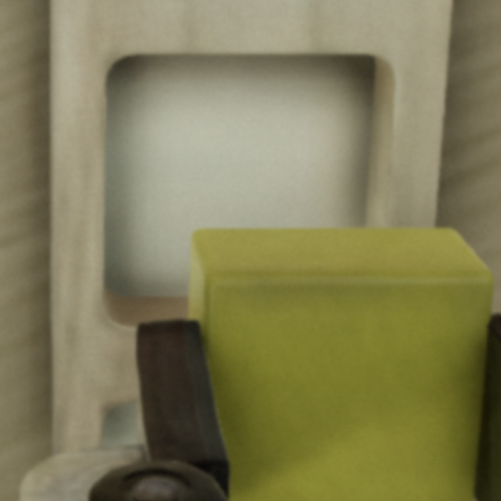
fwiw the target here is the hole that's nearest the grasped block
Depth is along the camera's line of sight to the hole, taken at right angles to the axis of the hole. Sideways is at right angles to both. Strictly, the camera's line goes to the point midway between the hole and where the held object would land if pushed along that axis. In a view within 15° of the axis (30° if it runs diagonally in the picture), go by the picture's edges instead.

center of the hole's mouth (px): x=246, y=194
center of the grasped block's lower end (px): x=316, y=347
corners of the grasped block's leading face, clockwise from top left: x=190, y=225, x=456, y=225, x=436, y=461, x=182, y=465
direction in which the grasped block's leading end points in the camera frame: [-0.07, -0.28, 0.96]
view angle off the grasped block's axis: 25 deg
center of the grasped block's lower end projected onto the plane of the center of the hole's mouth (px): x=275, y=261
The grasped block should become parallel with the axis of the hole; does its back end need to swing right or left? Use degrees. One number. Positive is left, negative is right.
0
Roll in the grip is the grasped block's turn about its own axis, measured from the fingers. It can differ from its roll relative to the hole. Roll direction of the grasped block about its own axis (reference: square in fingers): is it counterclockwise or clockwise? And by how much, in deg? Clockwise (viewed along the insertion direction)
clockwise, 2 deg
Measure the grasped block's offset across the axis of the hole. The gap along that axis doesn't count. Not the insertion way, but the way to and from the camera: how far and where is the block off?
10.9 mm too far from the camera
